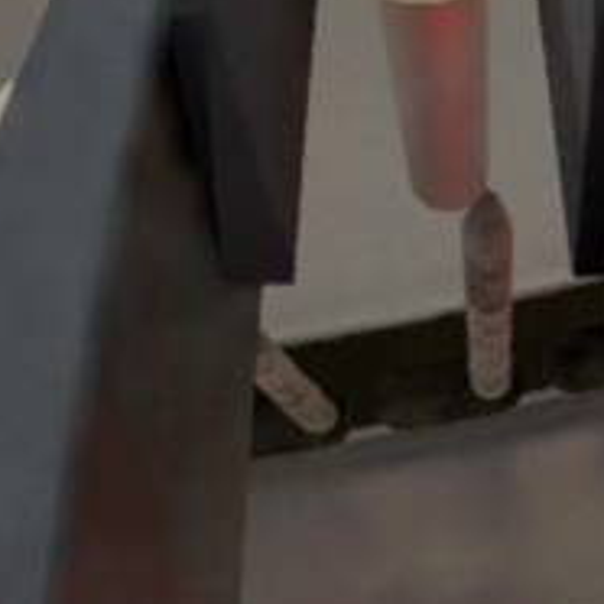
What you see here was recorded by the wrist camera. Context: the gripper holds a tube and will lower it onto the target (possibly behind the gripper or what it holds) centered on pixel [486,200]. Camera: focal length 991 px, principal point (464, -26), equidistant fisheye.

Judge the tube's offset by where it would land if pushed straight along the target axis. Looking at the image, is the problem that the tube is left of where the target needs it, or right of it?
It's left of it.

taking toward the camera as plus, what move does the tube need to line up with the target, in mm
+2.9 mm
